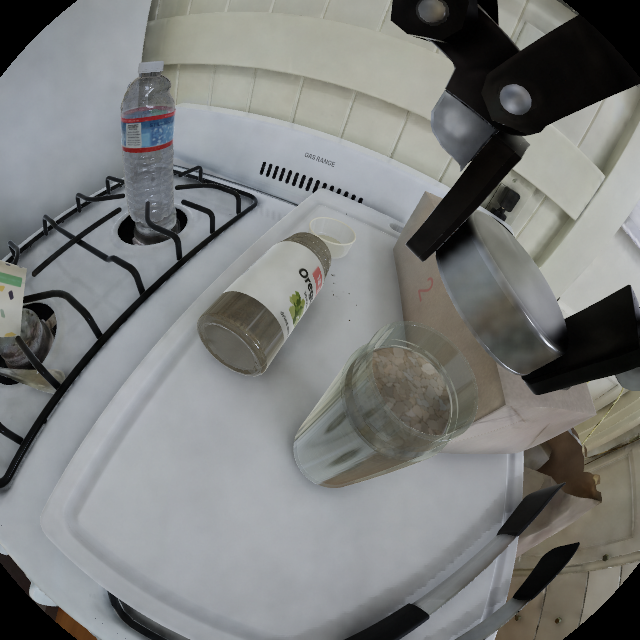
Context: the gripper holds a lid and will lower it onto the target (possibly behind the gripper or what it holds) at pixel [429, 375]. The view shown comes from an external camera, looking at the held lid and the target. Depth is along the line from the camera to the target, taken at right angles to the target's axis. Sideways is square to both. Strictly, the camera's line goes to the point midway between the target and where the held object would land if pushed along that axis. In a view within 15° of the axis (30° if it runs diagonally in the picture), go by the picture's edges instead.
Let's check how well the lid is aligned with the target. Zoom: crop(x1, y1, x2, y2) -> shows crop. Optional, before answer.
crop(260, 140, 640, 520)
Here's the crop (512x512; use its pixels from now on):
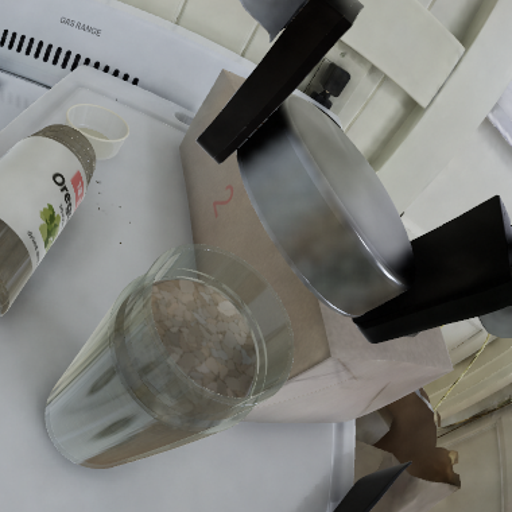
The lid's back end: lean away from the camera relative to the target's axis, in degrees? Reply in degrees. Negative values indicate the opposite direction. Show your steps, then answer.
Leading end at (313, 216)
10 mm back along its center line: (349, 188)
If it were straight, that would be at (342, 181)
The difference has a component of 0.7 px further from the camera
At about 1.46 px/mm, that's 0.7 / 1.46 = 0.5 mm
Its back end leans asin(0.5 / 10) = 3° that way, so its leading end points nearer to the camera
Answer: 3
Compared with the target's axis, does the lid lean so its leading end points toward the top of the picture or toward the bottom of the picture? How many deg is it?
10 degrees up
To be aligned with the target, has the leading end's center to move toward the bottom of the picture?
Yes
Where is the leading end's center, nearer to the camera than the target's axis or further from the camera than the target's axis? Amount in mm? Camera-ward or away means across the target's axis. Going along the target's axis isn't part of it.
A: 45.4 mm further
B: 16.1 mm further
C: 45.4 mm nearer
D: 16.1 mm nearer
B
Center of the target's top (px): (227, 316)
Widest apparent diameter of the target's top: 180 px
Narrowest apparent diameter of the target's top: 129 px
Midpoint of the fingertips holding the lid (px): (300, 221)
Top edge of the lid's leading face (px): (248, 130)
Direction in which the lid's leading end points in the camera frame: [-0.40, 0.49, 0.77]
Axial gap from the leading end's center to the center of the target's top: 22.1 mm
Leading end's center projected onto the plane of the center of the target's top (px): (254, 277)
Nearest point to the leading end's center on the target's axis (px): (296, 252)
